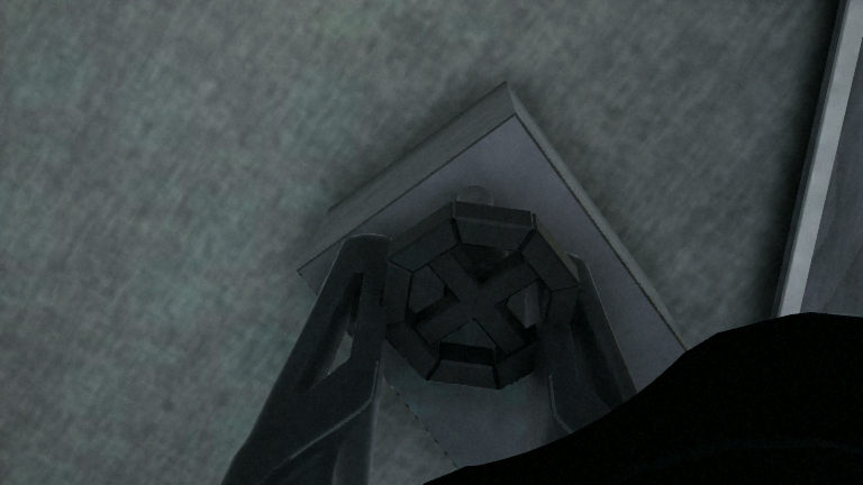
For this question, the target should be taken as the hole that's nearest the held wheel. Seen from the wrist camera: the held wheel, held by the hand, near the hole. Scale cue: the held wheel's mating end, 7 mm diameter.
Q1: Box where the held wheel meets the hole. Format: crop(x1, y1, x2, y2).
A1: crop(230, 0, 620, 390)
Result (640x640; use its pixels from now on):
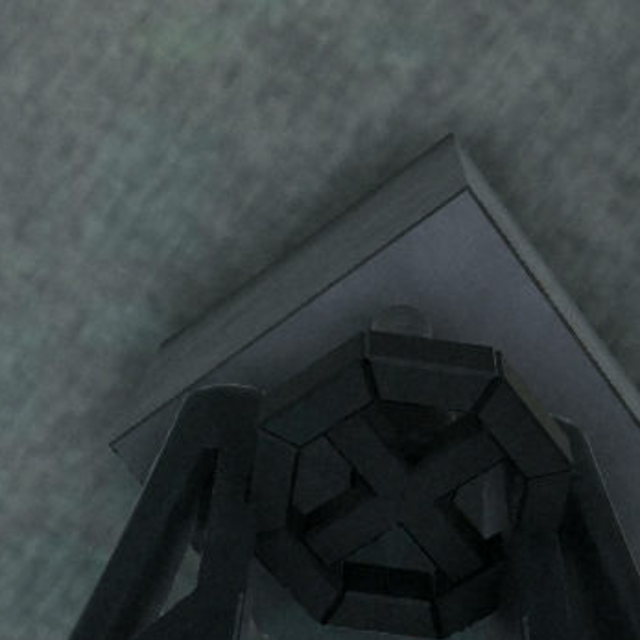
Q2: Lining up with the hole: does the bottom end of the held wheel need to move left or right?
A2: left
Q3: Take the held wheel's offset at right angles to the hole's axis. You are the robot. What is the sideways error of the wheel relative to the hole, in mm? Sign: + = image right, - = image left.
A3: +2 mm
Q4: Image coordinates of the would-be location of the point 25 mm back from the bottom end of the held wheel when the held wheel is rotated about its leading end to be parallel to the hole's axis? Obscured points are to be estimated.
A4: (405, 411)
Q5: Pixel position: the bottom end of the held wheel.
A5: (401, 317)
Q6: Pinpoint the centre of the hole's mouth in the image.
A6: (376, 426)
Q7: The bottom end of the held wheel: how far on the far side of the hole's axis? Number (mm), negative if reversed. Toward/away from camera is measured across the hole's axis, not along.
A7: -10
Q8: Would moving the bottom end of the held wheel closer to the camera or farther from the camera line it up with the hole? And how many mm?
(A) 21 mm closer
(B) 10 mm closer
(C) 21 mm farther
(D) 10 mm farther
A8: D
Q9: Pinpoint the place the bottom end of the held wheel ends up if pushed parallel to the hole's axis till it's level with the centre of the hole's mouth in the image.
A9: (400, 309)
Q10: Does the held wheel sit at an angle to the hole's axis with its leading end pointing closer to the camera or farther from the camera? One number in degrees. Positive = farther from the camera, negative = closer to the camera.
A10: -12
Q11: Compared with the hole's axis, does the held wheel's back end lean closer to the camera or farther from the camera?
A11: farther
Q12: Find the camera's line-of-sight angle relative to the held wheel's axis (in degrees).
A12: 25 degrees
